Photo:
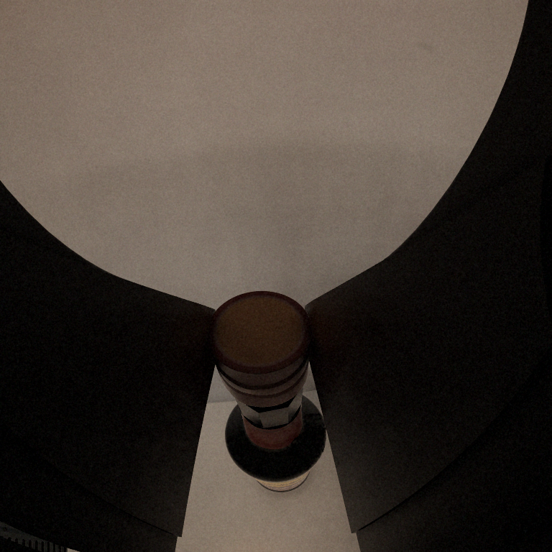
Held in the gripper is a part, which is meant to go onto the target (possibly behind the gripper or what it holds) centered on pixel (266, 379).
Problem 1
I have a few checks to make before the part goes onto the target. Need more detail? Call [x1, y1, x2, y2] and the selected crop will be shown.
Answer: [180, 270, 330, 420]
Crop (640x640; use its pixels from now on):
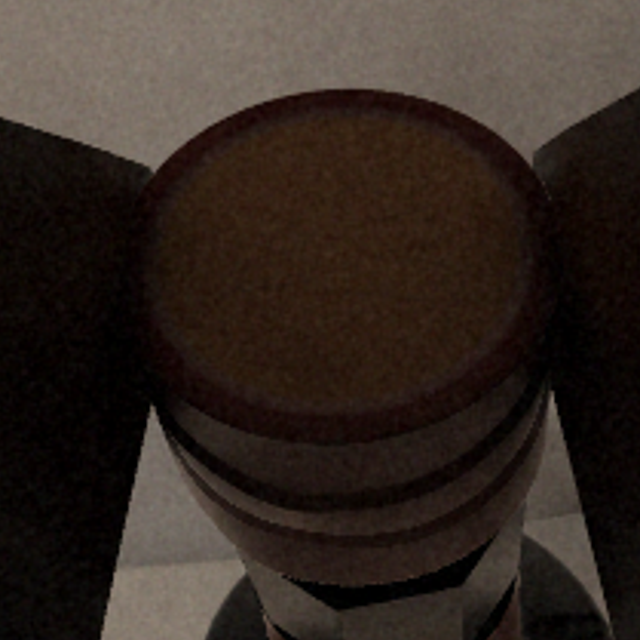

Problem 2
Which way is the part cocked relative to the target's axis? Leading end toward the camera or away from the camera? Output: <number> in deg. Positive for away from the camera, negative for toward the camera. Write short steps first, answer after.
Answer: If it were straight, the part would be seen about 28° from end-on
It's seen about 31° from end-on
Its back end leans 31 - 28 = 3° away from the camera, so its leading end points toward the camera
=> -3

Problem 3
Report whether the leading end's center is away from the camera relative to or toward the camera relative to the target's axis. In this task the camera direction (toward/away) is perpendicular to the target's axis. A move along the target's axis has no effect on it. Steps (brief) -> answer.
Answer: Leading end at (359, 422), target at (370, 466)
Gap along the axis ≈ 3.7 mm
Pushed straight on, it lands at (363, 441)
Its miss has a component of 26.0 px away from the camera
Scale that way ≈ 10.18 px/mm
Offset = 26.0 / 10.18 = 2.6 mm
=> away

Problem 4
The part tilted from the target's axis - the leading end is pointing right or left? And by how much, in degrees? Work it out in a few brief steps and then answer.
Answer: Leading end at (359, 422)
20 mm back along its center line: (340, 282)
If it were straight, that would be at (339, 293)
The difference has a component of 2.7 px right
At about 13.93 px/mm, that's 2.7 / 13.93 = 0.2 mm
Its back end leans asin(0.2 / 20) = 1° that way, so its leading end points left
=> left, 1 deg
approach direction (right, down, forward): [0.04, 0.72, 0.69]
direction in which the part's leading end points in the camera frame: [0.04, 0.76, 0.65]
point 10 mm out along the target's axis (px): (362, 413)
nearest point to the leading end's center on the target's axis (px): (367, 448)
